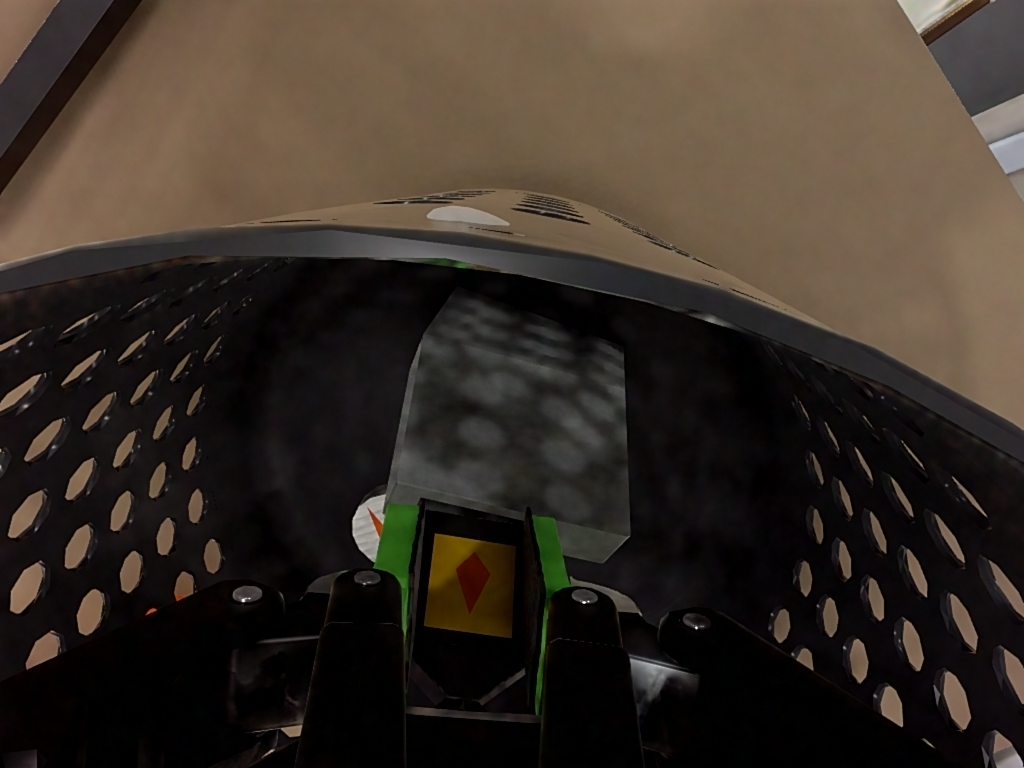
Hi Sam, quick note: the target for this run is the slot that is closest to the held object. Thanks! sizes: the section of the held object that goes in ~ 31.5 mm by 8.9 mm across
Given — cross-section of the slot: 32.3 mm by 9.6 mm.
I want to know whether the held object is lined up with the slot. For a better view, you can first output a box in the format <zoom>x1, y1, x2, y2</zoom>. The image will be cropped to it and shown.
<zoom>320, 298, 790, 768</zoom>
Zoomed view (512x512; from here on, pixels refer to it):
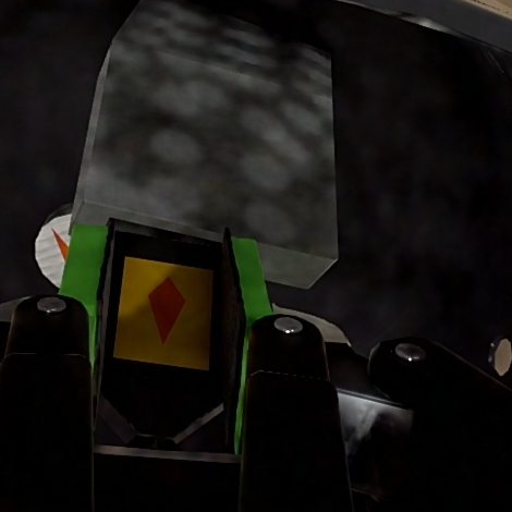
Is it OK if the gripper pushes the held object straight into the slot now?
Not yet. Twist the held object 5.5 degrees clockwise, as seen from its tail end. Move the held object 14.3 mm further from the camera. Then push it straight in.
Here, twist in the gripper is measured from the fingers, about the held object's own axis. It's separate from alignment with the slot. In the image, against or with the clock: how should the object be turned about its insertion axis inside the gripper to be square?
against the clock
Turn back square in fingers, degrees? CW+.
-8.0°
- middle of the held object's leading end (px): (168, 247)
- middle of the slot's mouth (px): (170, 241)
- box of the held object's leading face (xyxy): [106, 228, 230, 265]
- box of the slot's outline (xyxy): [100, 217, 240, 264]
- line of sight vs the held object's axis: 59.8 degrees
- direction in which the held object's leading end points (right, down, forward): [0.04, -0.76, 0.65]
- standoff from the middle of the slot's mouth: 9.6 mm
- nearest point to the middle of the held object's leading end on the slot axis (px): (166, 278)
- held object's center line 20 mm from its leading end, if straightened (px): (158, 334)
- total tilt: 1.5 degrees
